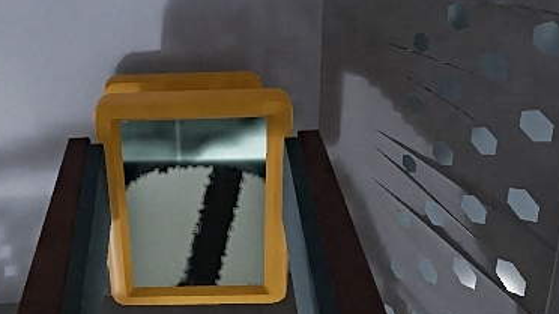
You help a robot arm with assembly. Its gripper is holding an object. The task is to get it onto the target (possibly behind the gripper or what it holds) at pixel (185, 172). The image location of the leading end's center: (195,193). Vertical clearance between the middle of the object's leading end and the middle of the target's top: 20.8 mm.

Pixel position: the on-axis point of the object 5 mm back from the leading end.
(195,205)
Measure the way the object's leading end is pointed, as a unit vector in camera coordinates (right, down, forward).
[0.03, -0.34, 0.94]
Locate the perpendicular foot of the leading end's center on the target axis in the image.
(186,213)
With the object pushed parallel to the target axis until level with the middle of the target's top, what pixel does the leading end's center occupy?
(193,155)
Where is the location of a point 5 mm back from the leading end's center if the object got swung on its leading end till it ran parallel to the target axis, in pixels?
(196,204)
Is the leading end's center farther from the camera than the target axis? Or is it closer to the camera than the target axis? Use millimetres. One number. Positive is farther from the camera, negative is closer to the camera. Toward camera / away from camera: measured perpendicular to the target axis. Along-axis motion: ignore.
-5.0
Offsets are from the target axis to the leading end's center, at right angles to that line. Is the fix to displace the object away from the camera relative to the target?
Yes
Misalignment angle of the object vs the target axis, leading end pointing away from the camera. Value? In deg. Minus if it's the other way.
-4
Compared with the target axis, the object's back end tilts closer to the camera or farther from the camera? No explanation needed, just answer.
farther
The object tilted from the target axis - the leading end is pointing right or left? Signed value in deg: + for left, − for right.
-1
